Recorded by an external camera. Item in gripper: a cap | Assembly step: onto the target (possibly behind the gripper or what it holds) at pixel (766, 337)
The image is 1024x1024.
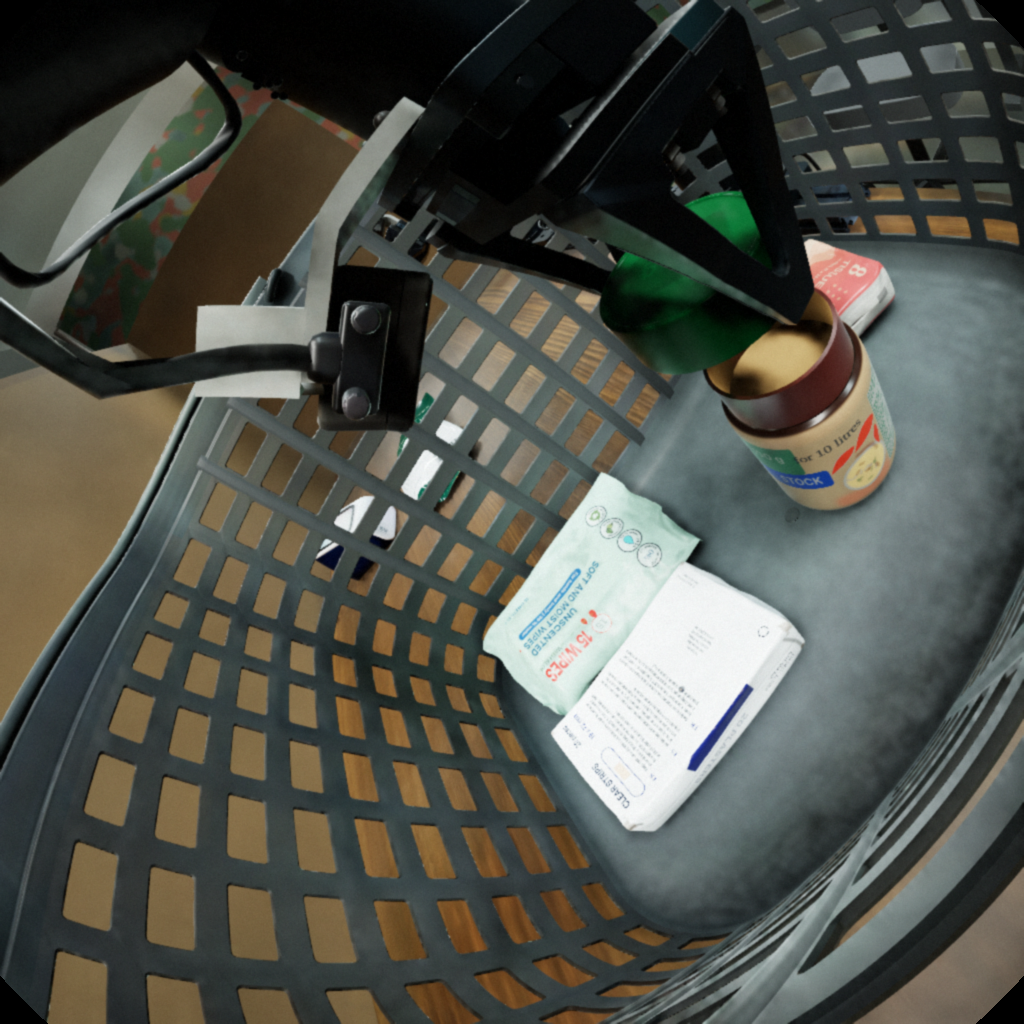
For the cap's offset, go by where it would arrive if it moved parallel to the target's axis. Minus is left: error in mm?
-7.9 mm
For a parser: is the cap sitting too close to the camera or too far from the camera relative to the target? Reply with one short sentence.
It is too close to the camera.
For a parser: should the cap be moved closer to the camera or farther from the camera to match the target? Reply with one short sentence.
It should be moved farther from the camera.
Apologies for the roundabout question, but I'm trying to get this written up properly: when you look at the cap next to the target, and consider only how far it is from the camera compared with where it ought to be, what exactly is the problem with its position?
It's too close to the camera
